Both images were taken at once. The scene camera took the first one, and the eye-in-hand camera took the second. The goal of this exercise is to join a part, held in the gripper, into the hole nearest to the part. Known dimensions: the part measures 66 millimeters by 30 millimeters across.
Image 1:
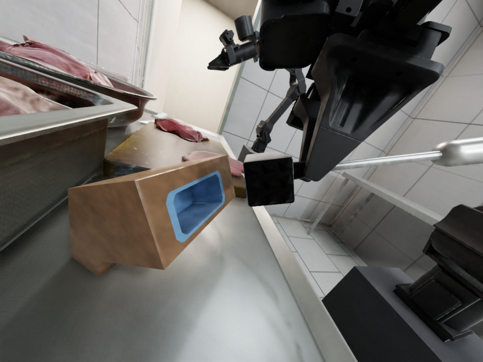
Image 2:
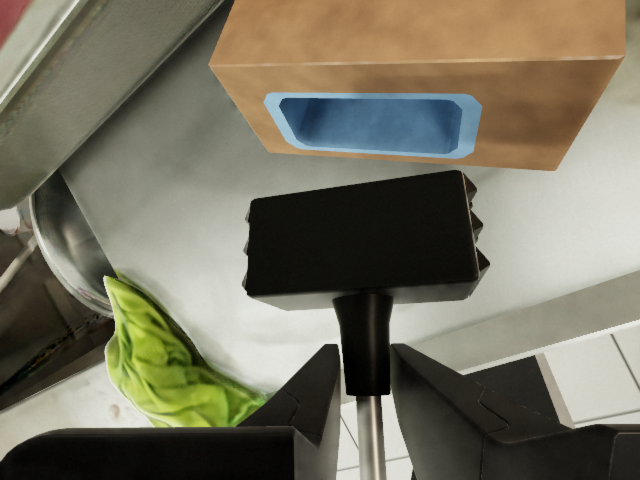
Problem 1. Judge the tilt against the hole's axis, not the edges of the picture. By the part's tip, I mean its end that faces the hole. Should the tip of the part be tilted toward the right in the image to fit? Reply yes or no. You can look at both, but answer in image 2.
yes
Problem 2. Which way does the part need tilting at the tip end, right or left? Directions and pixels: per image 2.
Right
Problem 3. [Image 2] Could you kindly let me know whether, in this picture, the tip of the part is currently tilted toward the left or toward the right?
The tip is tilted toward the left.
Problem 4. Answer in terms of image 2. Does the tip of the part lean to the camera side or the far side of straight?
It leans to the far side, by 2°.
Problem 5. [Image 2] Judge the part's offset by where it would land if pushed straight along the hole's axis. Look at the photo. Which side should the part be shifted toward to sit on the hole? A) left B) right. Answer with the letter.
A
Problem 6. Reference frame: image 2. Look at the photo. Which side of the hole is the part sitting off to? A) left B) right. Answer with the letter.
B
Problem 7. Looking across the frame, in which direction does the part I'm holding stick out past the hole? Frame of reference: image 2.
To the right.
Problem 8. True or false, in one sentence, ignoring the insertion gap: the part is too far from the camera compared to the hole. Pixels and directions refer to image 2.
False, it is not too far from the camera.
